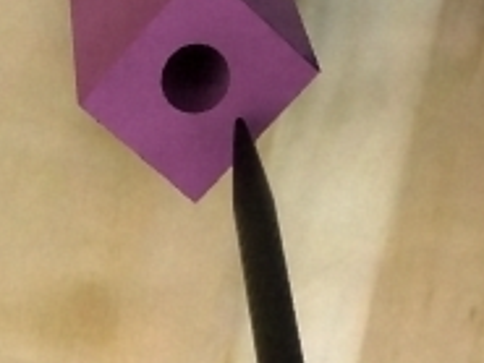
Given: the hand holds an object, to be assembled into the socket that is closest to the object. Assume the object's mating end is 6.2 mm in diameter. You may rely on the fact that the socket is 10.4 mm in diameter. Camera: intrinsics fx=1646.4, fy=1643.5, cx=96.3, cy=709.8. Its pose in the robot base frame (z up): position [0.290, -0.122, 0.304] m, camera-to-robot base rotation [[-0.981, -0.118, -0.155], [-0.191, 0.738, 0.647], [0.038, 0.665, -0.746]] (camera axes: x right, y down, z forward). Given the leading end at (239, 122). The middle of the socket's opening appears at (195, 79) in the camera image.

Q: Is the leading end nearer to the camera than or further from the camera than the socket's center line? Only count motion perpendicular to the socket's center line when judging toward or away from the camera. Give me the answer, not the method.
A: Further

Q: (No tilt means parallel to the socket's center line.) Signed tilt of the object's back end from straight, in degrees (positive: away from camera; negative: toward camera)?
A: +11°

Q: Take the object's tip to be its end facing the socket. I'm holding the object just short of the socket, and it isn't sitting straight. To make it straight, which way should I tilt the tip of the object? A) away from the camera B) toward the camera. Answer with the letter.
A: A

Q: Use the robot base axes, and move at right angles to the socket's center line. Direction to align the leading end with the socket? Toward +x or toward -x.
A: +x

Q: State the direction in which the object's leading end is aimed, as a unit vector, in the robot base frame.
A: [0.05, -0.19, -0.98]

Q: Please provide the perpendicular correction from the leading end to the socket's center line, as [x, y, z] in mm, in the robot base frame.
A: [8.0, -5.0, 0.0]

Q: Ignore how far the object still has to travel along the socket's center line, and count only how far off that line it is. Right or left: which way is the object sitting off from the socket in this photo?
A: right

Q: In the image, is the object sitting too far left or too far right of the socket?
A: Right

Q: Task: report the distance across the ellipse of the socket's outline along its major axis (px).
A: 72 px

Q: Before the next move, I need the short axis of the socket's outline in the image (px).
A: 67 px

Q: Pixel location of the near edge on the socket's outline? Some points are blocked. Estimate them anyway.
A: (187, 45)

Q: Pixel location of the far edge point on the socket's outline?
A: (203, 112)

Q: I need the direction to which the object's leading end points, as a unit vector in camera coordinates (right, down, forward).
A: [-0.05, -0.80, 0.60]

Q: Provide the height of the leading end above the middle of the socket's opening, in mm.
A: 1 mm

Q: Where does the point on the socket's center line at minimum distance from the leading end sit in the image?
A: (195, 80)

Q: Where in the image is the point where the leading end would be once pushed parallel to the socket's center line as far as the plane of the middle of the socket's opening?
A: (239, 120)

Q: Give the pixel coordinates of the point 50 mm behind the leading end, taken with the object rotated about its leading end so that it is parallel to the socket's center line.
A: (279, 275)

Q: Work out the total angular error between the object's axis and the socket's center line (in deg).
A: 11°
